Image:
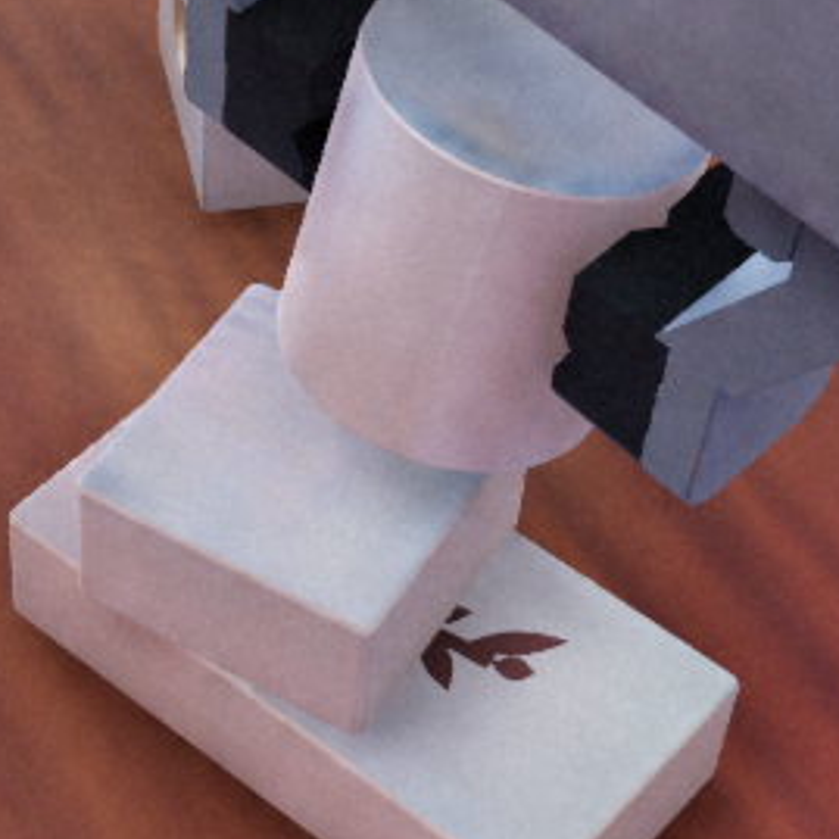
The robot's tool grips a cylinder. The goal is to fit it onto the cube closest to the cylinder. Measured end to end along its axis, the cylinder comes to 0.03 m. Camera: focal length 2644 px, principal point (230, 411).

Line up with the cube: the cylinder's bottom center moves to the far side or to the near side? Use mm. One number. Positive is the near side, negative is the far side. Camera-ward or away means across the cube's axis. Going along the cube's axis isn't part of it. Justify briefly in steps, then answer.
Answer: Bottom at (441, 351), cube at (309, 445)
Gap along the axis ≈ 8.0 mm
Pushed straight on, it lands at (433, 414)
Its miss has a component of 43.6 px to the far side
Scale that way ≈ 8.59 px/mm
Offset = 43.6 / 8.59 = 5.1 mm
Answer: 5.1

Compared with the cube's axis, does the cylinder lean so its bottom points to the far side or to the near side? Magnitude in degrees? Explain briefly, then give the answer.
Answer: Bottom at (441, 351)
20 mm back along its center line: (505, 172)
If it were straight, that would be at (462, 180)
The difference has a component of 15.2 px to the far side
At about 8.53 px/mm, that's 15.2 / 8.53 = 1.8 mm
Its top leans asin(1.8 / 20) = 5° that way, so its bottom points to the near side
Answer: 5° to the near side

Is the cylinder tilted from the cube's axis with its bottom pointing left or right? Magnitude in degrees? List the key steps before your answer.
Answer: Bottom at (441, 351)
20 mm back along its center line: (505, 172)
If it were straight, that would be at (462, 180)
The difference has a component of 42.6 px right
At about 12.55 px/mm, that's 42.6 / 12.55 = 3.4 mm
Its top leans asin(3.4 / 20) = 10° that way, so its bottom points left
Answer: 10° left

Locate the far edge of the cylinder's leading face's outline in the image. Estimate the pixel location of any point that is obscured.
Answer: (446, 244)

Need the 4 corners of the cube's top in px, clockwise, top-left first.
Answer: (254, 274), (542, 408), (371, 637), (69, 483)

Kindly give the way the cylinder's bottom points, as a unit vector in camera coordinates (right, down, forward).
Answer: [-0.21, 0.70, 0.68]

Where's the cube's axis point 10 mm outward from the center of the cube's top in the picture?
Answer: (315, 366)
